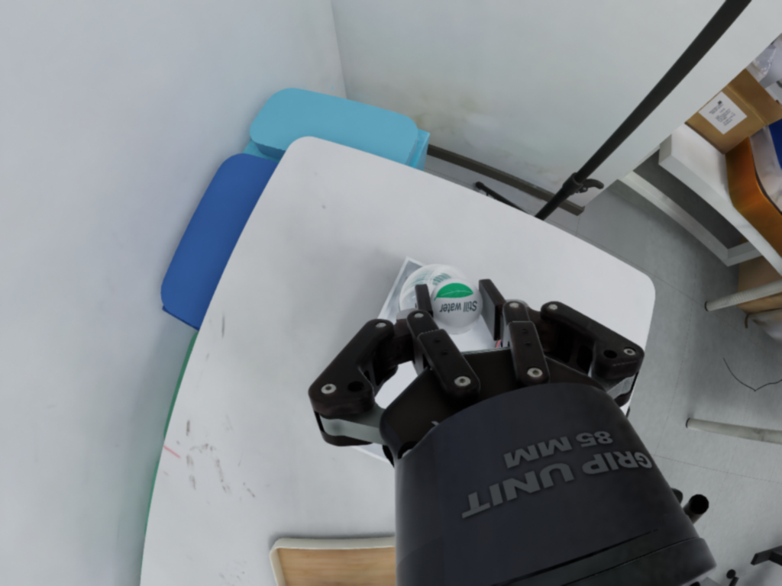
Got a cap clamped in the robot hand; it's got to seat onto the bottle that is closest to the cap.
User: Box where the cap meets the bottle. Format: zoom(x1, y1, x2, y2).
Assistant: zoom(380, 260, 530, 410)
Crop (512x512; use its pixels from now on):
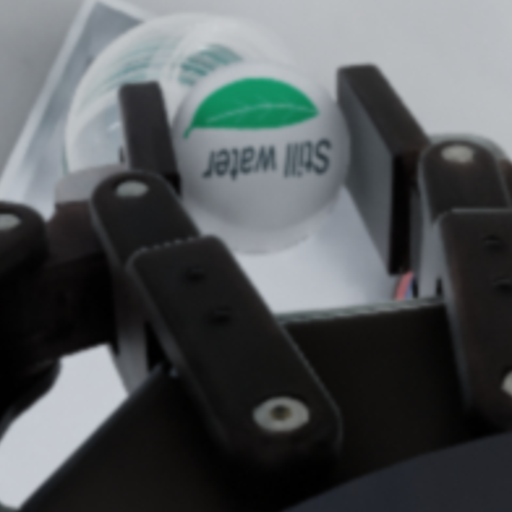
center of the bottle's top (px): (234, 80)
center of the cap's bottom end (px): (252, 170)
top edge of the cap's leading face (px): (248, 88)
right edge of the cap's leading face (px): (340, 167)
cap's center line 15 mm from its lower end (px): (260, 142)
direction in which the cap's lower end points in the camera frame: [0.08, 0.37, 0.93]
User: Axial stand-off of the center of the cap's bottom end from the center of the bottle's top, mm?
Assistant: Unclear when looking along the axis: about 0 to 22 mm. A look from the side would settle it.
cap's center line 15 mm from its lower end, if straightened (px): (268, 160)
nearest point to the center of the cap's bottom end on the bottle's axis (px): (241, 71)
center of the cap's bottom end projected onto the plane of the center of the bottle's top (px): (244, 175)
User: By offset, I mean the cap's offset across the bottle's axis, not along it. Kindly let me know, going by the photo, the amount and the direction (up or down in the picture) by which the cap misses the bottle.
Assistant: Down, 18.4 mm
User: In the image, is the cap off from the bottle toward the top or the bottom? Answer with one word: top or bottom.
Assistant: bottom
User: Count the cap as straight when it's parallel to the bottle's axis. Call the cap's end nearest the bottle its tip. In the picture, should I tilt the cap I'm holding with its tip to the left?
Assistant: Yes
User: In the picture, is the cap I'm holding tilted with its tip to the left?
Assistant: No
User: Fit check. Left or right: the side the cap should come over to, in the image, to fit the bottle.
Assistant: Left
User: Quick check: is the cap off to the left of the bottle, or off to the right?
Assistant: It's off to the right.
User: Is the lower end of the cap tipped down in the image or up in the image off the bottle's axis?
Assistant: down
